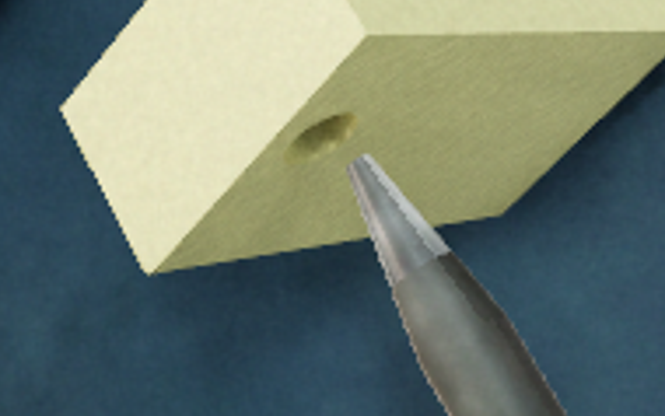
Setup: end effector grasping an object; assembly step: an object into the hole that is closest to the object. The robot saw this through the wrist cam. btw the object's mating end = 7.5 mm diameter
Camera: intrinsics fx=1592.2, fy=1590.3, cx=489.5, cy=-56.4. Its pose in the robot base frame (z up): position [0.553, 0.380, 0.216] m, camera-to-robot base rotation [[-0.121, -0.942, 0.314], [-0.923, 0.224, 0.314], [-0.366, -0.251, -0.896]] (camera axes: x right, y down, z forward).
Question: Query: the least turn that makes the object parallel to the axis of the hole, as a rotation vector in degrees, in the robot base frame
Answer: [-3, 6, 3]
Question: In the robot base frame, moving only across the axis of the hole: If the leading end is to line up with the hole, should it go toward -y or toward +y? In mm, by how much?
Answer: 2.7 mm +y
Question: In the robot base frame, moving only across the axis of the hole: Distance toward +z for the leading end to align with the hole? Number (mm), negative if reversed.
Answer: -2.7
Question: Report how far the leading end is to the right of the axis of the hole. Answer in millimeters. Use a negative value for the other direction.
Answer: 2.0
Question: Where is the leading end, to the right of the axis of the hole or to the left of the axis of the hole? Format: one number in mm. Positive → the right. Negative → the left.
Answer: 2.0
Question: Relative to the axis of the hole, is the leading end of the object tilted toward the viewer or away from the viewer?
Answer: Toward
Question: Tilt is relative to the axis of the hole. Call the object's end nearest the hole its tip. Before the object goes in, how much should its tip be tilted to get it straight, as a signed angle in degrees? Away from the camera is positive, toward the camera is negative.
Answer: +7.0°
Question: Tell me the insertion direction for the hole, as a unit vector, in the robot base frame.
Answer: [0.90, 0.45, 0.00]
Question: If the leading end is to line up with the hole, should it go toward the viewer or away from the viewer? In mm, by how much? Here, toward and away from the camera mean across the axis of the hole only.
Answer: 3.5 mm away
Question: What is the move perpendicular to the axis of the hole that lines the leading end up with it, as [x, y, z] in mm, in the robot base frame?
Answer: [-1.3, 2.7, -2.7]
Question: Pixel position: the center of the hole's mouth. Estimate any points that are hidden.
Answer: (321, 139)
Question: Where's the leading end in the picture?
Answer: (357, 162)
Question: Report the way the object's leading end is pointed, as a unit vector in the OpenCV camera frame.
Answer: [-0.52, -0.79, 0.31]
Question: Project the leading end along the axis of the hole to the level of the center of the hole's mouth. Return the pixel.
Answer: (331, 118)
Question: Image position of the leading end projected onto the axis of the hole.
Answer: (347, 182)
